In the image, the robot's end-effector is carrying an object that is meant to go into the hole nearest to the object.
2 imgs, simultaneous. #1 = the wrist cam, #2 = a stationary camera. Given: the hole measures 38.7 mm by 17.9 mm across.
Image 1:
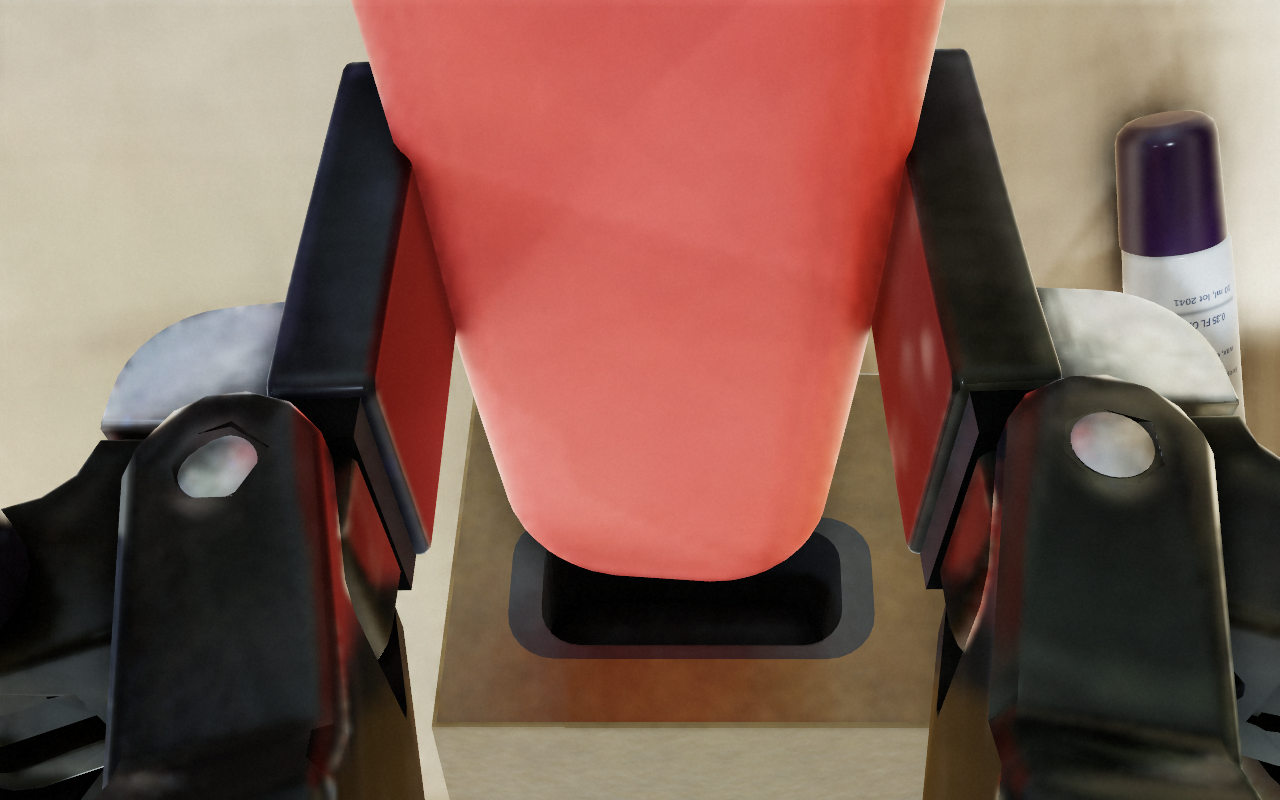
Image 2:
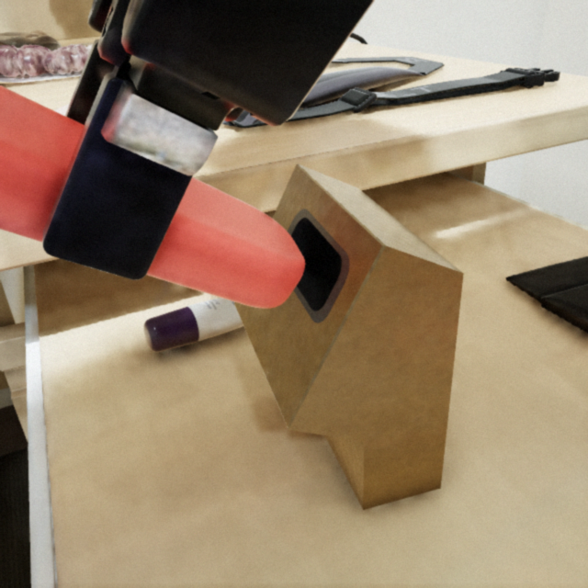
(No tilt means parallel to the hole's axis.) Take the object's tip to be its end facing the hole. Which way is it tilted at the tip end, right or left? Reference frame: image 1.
right

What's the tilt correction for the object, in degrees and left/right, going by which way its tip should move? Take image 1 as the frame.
2.6° left

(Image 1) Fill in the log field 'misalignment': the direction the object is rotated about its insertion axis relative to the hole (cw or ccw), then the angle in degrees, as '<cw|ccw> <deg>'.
cw 5.9

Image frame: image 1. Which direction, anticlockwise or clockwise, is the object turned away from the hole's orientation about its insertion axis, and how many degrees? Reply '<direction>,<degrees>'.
clockwise,5.9

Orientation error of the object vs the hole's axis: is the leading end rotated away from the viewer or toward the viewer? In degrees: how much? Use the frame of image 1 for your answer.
5.9 deg away

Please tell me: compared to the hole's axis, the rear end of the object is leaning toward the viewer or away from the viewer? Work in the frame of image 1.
Toward

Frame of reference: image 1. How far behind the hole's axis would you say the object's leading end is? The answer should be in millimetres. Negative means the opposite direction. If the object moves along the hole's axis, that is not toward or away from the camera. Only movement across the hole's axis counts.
3

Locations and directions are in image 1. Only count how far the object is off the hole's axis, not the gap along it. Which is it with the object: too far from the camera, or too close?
Too far from the camera, 3 mm.

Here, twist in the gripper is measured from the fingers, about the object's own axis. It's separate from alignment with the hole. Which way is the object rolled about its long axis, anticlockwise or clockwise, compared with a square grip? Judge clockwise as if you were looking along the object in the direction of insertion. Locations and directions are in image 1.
Clockwise

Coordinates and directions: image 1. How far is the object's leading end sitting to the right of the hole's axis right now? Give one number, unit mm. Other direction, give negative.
-3

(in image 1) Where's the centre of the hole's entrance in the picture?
[693, 584]

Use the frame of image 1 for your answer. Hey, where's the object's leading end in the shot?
[669, 533]

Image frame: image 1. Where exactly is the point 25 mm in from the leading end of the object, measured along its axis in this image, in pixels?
[665, 415]

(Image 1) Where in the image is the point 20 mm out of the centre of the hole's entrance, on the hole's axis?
[701, 486]

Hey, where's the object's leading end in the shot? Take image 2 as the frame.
[288, 268]

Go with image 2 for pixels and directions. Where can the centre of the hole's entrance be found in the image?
[309, 260]

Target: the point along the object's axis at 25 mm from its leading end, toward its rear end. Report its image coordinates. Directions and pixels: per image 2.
[213, 238]

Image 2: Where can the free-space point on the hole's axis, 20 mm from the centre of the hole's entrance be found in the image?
[249, 241]

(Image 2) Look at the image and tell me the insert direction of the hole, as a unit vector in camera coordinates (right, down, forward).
[0.86, 0.24, 0.44]

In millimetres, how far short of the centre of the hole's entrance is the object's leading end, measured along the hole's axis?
7 mm

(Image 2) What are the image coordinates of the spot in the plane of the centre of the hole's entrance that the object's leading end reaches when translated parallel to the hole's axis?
[308, 274]

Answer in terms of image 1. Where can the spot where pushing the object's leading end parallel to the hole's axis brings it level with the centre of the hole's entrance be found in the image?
[668, 564]
